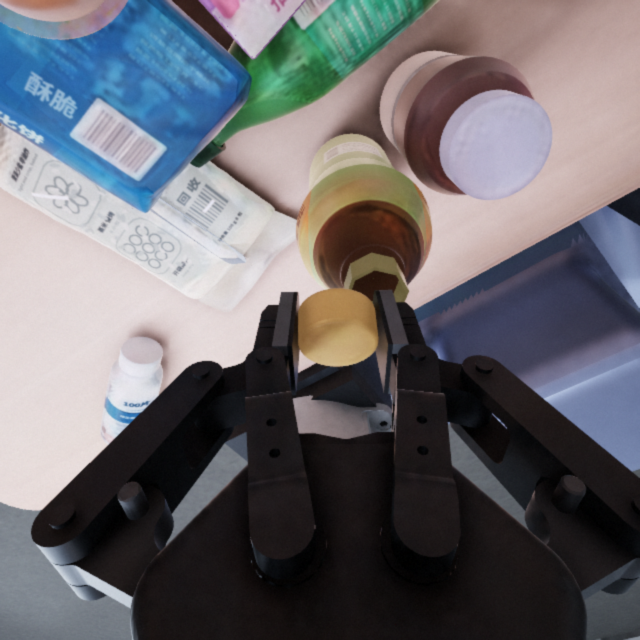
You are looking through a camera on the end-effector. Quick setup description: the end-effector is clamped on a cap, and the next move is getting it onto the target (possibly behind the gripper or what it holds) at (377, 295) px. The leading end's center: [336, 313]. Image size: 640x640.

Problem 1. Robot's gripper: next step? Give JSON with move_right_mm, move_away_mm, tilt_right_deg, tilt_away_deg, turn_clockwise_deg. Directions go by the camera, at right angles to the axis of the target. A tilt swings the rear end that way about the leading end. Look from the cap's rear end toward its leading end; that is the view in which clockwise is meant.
{"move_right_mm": 17.0, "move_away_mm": -2.7, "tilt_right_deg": 1, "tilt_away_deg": -16, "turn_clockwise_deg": 0}
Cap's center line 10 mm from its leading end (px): [337, 332]
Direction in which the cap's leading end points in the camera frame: [-0.02, -0.78, 0.63]
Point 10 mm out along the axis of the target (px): [379, 308]
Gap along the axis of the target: 5 mm
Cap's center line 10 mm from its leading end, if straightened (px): [337, 327]
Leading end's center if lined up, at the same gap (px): [378, 302]
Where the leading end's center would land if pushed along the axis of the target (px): [336, 306]
